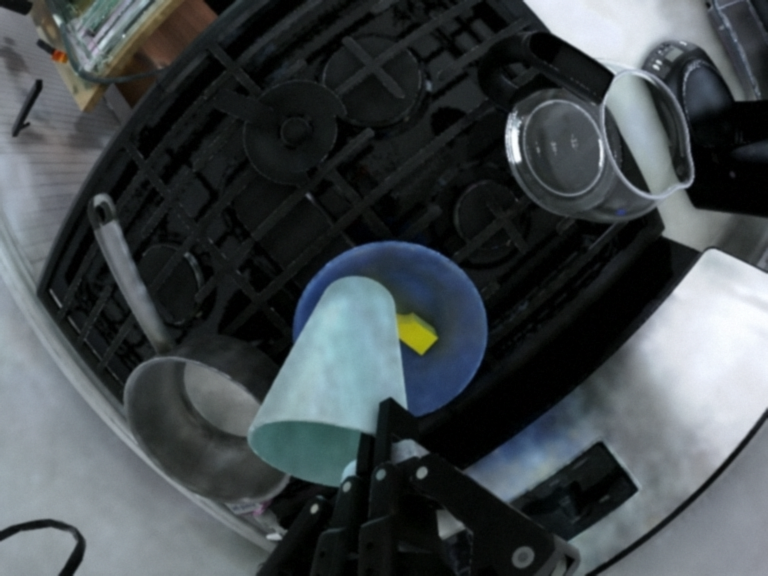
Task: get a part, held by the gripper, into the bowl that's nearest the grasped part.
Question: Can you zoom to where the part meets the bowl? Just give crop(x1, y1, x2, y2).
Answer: crop(130, 0, 580, 450)
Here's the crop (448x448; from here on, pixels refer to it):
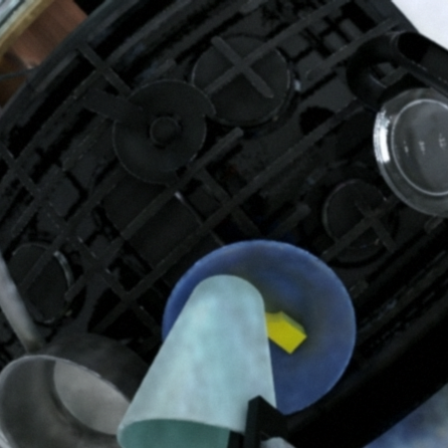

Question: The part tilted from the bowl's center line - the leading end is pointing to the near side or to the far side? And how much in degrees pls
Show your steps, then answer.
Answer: Leading end at x=227, y=302
50 mm back along its center line: x=217, y=351
If it were straight, that would be at x=224, y=327
The difference has a component of 26.6 px to the far side
At about 1.4 px/mm, that's 26.6 / 1.4 = 19.0 mm
Its tail end leans asin(19.0 / 50) = 22° that way, so its leading end points to the near side
Answer: Near side, 22 degrees

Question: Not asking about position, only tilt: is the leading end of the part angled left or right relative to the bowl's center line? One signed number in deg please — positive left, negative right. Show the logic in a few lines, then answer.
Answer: Leading end at x=227, y=302
50 mm back along its center line: x=217, y=351
If it were straight, that would be at x=224, y=327
The difference has a component of 7.6 px left
At about 1.54 px/mm, that's 7.6 / 1.54 = 4.9 mm
Its tail end leans asin(4.9 / 50) = 6° that way, so its leading end points right
Answer: -6

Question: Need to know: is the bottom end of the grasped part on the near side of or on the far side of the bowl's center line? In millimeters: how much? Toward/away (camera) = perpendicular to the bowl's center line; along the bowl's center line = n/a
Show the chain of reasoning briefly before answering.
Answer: Leading end at x=227, y=302, bowl at x=259, y=340
Gap along the axis ≈ 13.8 mm
Pushed straight in, it lands at x=228, y=297
Its miss has a component of 43.7 px to the near side
Scale that way ≈ 1.13 px/mm
Offset = 43.7 / 1.13 = 38.7 mm
Answer: Near side, 38.7 mm

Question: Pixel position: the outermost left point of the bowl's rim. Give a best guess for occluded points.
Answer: x=164, y=340

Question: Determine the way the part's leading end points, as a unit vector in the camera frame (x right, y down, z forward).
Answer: [0.08, -0.61, 0.79]

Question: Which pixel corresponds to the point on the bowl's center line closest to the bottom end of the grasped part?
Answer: x=260, y=347
